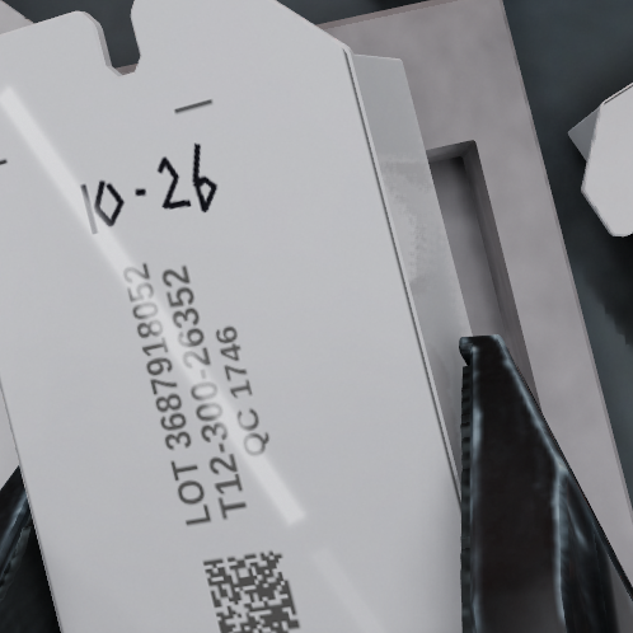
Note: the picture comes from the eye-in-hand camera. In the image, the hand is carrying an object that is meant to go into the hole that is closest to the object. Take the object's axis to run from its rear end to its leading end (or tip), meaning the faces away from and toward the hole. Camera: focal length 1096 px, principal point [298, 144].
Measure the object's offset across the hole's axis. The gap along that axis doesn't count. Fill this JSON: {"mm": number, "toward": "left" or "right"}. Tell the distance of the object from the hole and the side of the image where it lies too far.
{"mm": 9.7, "toward": "left"}
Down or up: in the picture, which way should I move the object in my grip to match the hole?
down
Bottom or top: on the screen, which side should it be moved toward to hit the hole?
bottom
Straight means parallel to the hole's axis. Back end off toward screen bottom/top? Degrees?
Toward screen bottom, 12.0°
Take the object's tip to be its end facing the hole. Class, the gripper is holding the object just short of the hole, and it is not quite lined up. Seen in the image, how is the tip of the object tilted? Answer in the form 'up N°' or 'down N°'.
up 12.0°
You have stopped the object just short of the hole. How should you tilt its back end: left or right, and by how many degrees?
Right, 14.0°
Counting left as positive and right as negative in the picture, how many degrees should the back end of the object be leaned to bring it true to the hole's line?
-14.0°
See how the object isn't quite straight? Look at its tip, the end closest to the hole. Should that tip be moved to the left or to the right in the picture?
Left
